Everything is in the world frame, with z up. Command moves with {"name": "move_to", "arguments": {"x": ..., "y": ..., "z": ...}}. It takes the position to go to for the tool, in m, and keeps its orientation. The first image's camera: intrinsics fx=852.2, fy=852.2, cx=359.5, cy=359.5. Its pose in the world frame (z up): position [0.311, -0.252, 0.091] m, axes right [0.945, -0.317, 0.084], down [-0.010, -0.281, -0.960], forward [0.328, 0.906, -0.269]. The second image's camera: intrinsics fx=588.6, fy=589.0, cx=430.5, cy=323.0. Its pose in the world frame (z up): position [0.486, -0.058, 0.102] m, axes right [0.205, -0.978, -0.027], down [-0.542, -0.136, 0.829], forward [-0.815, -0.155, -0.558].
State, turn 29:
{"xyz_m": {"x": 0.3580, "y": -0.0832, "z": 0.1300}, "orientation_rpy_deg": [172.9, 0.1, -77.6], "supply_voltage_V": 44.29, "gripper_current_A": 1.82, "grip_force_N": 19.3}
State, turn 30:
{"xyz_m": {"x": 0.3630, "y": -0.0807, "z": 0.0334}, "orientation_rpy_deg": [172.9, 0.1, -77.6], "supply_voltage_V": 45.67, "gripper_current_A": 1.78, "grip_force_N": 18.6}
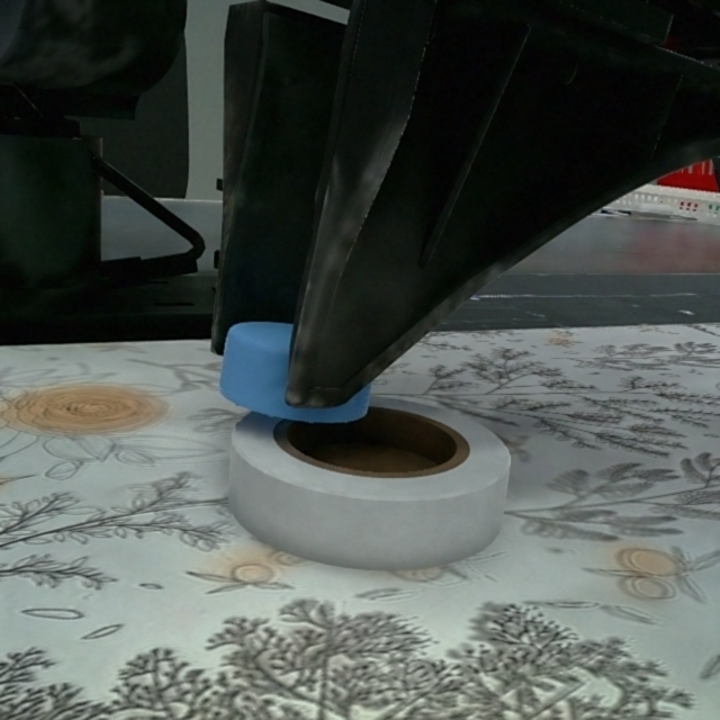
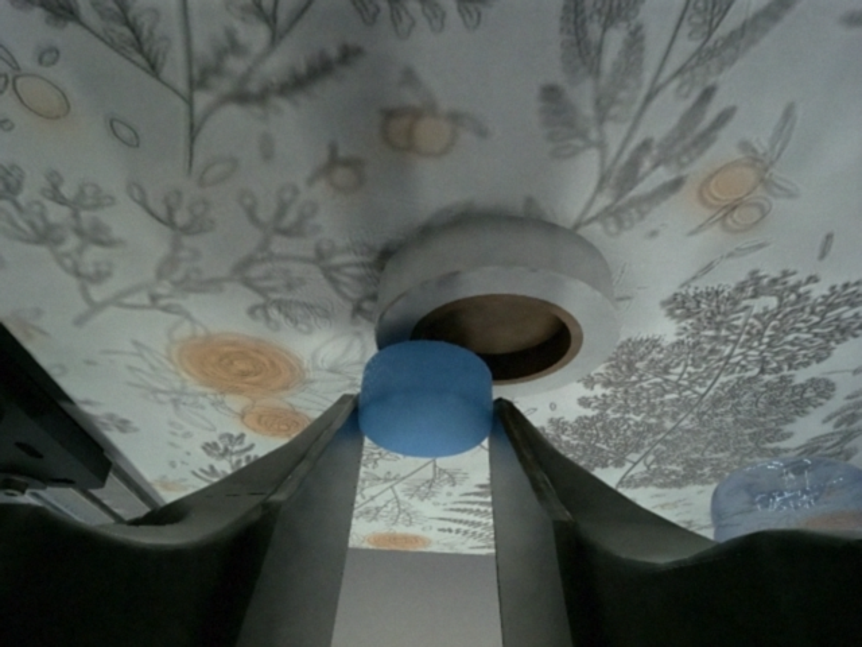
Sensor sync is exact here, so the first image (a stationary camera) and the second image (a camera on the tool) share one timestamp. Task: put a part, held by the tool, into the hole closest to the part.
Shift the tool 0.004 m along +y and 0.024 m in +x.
{"name": "move_to", "arguments": {"x": 0.3870, "y": -0.0767, "z": 0.0334}}

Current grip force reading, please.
18.6 N

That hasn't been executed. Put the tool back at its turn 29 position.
{"name": "move_to", "arguments": {"x": 0.3580, "y": -0.0832, "z": 0.1300}}
